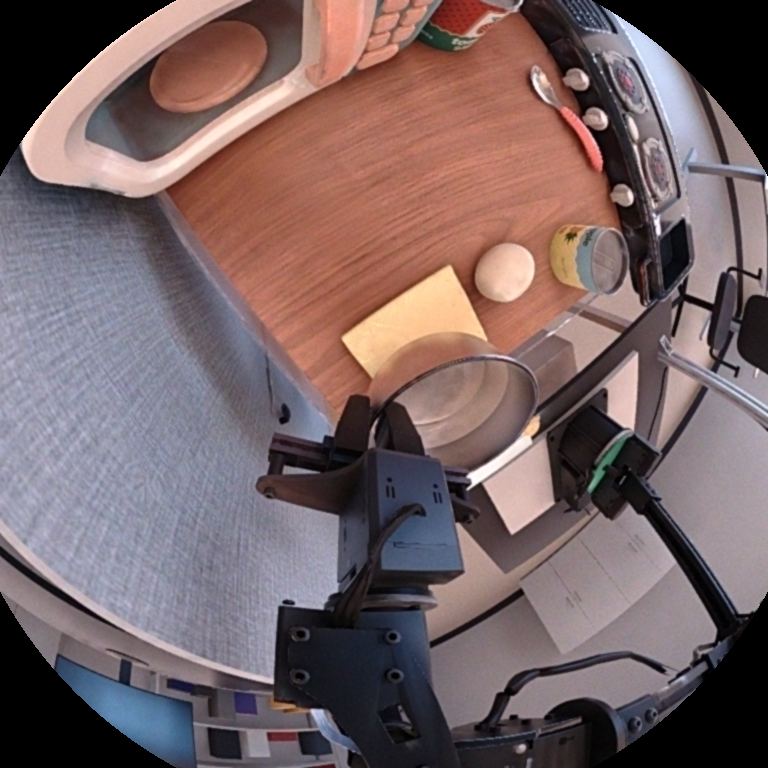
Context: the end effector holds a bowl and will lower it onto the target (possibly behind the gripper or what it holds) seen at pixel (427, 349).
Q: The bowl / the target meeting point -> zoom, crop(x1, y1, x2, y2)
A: crop(250, 220, 540, 510)
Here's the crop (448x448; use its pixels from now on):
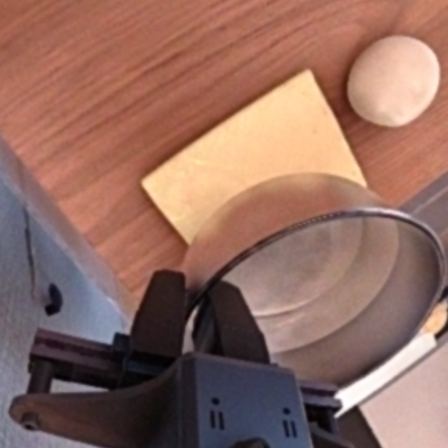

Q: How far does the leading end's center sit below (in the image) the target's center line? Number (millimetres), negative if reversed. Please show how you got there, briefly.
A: Leading end at (281, 253), target at (273, 200)
Gap along the axis ≈ 43.7 mm
Pushed straight on, it lands at (251, 219)
Its miss has a component of 17.0 px down in the image
Scale that way ≈ 1.7 px/mm
Offset = 17.0 / 1.7 = 10.0 mm
Answer: 10.0

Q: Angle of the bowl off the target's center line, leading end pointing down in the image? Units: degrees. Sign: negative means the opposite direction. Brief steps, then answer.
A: Leading end at (281, 253)
30 mm back along its center line: (304, 298)
If it were straight, that would be at (308, 284)
The difference has a component of 15.2 px down in the image
At about 2.04 px/mm, that's 15.2 / 2.04 = 7.5 mm
Its rear end leans asin(7.5 / 30) = 14° that way, so its leading end points up in the image
Answer: -14
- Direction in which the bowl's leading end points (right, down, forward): [-0.21, -0.64, 0.74]
